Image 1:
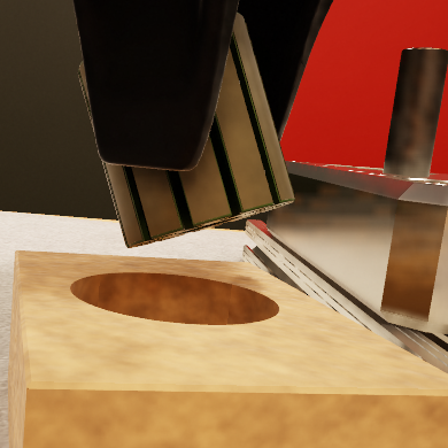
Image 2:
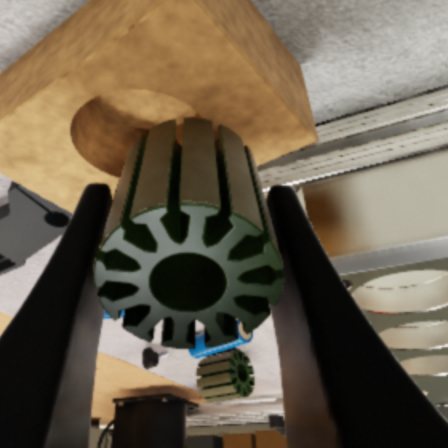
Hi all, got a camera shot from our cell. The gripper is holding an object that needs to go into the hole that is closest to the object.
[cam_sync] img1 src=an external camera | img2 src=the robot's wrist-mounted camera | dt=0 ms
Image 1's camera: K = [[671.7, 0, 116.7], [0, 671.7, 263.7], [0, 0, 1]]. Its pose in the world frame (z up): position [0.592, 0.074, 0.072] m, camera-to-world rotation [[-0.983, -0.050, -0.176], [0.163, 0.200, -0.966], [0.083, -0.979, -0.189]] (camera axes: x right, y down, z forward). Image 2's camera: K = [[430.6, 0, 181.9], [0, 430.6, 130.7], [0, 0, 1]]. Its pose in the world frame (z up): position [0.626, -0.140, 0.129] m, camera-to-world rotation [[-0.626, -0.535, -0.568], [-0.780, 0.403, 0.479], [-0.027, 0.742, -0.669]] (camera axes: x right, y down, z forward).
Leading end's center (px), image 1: [209, 225]
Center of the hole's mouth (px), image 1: [173, 295]
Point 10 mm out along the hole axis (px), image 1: [178, 249]
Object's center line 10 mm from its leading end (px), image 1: [198, 183]
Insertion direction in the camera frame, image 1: [-0.08, 0.98, 0.19]
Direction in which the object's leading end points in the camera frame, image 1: [0.27, 0.96, -0.01]
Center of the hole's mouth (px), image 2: [140, 141]
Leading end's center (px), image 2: [189, 178]
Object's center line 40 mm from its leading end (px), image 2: [188, 275]
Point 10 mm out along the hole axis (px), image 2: [137, 165]
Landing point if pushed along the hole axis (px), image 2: [190, 142]
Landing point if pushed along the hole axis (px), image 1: [203, 284]
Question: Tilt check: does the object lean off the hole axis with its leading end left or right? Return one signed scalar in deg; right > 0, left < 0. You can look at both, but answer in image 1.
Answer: +21.5
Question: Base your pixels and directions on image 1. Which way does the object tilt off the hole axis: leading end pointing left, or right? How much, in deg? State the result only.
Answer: Right, 21.5 deg
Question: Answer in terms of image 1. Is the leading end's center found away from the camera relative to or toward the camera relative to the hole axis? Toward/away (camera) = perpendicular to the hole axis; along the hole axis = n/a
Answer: Away
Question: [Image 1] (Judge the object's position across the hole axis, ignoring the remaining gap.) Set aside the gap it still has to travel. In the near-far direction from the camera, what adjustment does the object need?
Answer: Move it nearer the camera.
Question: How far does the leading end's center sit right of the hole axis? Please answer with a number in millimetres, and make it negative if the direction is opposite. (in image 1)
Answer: +6
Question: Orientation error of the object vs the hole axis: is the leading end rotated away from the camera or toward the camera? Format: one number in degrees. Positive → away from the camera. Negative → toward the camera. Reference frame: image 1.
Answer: -9.3
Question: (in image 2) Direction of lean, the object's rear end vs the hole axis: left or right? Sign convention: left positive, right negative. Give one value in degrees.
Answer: +1.6
